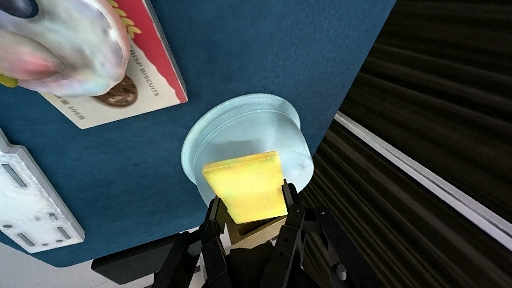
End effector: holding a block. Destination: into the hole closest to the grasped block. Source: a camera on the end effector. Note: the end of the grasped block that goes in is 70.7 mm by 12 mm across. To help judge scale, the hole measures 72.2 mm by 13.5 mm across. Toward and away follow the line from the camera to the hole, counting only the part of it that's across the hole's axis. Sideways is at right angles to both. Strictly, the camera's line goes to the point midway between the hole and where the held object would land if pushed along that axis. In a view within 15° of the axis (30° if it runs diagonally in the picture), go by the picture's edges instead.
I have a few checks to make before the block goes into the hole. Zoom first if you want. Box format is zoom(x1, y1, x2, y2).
zoom(230, 140, 350, 260)
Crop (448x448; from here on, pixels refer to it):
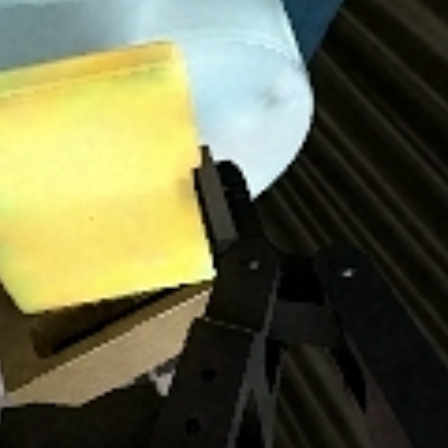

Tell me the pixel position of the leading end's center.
[118, 282]

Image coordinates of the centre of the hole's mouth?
[127, 294]

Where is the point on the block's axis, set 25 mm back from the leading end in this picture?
[103, 245]

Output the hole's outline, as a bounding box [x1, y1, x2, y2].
[26, 231, 228, 363]

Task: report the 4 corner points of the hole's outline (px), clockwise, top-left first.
[26, 323], [208, 231], [228, 265], [38, 363]

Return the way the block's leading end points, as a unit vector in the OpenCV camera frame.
[0.21, 0.75, 0.62]

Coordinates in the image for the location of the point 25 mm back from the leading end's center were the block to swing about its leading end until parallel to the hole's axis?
[105, 255]

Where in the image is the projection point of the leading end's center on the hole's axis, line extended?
[125, 291]

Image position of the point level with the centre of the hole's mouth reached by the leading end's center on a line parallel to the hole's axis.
[119, 285]

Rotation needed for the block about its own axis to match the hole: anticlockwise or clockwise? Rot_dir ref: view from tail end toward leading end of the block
anticlockwise

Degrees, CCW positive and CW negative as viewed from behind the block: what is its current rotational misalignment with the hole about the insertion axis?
-16°

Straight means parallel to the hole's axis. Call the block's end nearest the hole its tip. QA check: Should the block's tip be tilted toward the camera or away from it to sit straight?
The tip should be tilted 7° away from the camera.

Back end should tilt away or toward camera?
toward

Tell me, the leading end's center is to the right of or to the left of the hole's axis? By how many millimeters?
0.9 mm left

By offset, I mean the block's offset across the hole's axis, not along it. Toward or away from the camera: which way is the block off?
Away from the camera
